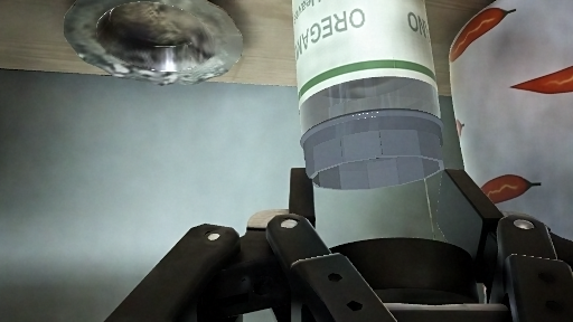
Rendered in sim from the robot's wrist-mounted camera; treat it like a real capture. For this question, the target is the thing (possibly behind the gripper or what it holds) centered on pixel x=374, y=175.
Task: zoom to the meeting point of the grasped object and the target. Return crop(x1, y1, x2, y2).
crop(240, 12, 550, 322)
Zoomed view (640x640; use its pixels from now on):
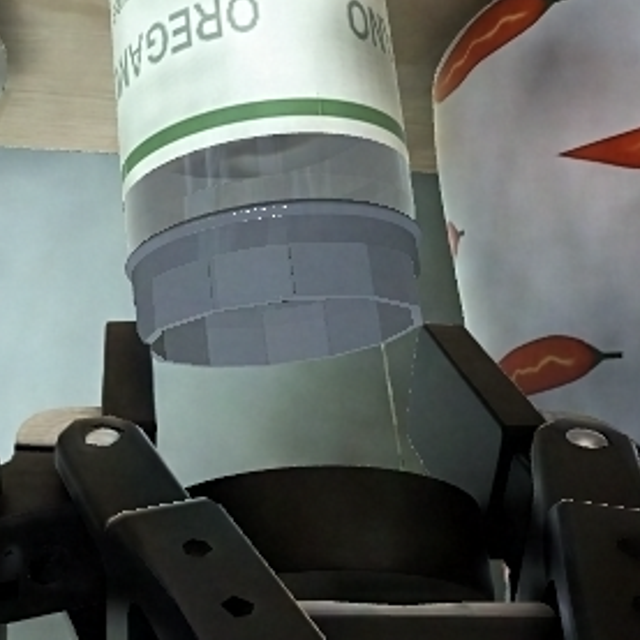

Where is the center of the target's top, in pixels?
[279, 336]

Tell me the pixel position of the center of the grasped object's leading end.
[304, 527]

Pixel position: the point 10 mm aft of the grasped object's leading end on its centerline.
[311, 593]

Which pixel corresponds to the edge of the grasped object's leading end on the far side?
[309, 573]

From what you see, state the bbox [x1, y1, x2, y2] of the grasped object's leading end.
[136, 464, 479, 574]

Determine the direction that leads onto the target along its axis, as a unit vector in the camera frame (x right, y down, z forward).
[-0.07, -0.96, 0.28]

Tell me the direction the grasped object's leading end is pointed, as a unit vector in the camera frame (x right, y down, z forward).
[0.01, -0.86, 0.51]

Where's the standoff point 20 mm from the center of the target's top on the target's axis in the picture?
[294, 462]

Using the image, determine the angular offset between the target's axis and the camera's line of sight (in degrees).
76.6

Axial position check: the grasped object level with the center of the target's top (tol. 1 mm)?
No

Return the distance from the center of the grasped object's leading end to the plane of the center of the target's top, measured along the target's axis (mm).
29.6

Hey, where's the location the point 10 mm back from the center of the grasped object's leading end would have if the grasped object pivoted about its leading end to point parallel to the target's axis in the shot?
[312, 596]

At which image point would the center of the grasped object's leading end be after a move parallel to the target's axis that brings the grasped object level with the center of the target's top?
[280, 336]

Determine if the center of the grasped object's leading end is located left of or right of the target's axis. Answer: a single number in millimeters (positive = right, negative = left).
+0.2

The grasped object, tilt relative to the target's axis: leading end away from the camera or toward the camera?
Away

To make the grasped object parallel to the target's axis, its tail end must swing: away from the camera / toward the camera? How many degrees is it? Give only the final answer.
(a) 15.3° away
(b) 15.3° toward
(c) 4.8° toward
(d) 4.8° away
a

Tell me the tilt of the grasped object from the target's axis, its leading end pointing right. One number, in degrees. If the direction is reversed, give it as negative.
+1.2
